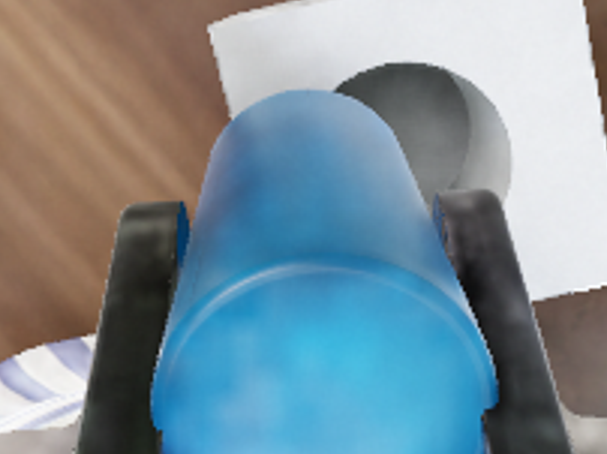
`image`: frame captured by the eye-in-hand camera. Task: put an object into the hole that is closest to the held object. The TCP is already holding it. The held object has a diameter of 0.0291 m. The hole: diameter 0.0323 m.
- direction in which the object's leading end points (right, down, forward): [0.01, -0.31, 0.95]

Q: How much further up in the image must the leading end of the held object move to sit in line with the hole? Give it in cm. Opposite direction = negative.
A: 0.13

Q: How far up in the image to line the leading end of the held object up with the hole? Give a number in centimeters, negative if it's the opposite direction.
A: 0.13

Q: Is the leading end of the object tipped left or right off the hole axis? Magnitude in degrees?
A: 1 degree left

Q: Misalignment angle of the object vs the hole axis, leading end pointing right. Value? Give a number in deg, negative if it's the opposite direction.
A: -1

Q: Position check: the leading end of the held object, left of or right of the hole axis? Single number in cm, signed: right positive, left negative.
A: -1.49
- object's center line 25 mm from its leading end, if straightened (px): (308, 228)
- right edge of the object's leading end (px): (406, 183)

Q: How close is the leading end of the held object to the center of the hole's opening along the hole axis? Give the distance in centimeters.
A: Can't tell exactly when looking along the axis: about 0.00 to 1.10 cm. A side view would settle it.

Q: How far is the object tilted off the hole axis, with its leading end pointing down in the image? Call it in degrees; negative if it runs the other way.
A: -7

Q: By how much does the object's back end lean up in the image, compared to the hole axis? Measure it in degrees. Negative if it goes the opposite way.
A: -7
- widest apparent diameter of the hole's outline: 216 px
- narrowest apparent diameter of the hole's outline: 207 px
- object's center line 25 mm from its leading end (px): (311, 251)
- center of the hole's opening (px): (404, 168)
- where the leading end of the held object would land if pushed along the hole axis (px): (305, 176)
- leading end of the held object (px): (306, 183)
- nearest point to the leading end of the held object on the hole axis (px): (408, 175)
